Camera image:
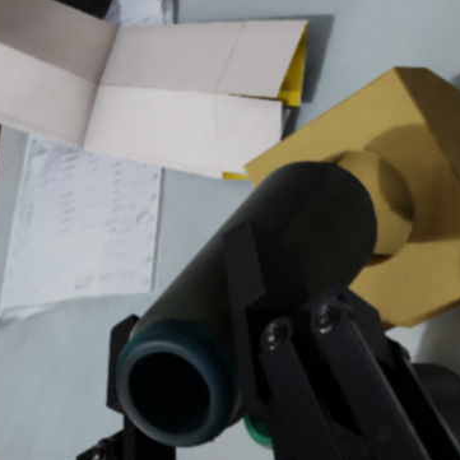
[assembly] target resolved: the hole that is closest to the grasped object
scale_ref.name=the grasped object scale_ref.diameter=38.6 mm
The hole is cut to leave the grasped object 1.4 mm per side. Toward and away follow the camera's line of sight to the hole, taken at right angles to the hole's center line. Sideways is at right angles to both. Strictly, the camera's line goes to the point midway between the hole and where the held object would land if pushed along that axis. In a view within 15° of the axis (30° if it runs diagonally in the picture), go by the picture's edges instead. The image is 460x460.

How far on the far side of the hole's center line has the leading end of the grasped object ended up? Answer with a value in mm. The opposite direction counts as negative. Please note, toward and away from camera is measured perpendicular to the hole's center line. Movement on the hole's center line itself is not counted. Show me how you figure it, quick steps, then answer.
Leading end at (318, 216), hole at (355, 209)
Gap along the axis ≈ 38.2 mm
Pushed straight in, it lands at (363, 199)
Its miss has a component of 11.2 px toward the camera
Scale that way ≈ 2.7 px/mm
Offset = 11.2 / 2.7 = 4.1 mm
Answer: -4.1

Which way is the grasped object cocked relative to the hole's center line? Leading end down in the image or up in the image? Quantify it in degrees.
Up, 10 degrees

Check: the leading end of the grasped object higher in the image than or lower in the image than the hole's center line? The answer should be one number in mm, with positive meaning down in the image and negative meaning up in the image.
-2.1

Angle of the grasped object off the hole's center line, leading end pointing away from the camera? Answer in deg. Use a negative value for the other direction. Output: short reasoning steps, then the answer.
Leading end at (318, 216)
50 mm back along its center line: (268, 275)
If it were straight, that would be at (236, 247)
The difference has a component of 17.1 px toward the camera
At about 3.48 px/mm, that's 17.1 / 3.48 = 4.9 mm
Its tail end leans asin(4.9 / 50) = 6° that way, so its leading end points away from the camera
Answer: +6

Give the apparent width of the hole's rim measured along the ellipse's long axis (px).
120 px

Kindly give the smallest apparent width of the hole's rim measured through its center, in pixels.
110 px

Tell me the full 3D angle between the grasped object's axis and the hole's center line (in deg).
12 degrees

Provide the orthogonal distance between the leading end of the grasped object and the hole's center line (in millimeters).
4.6 mm
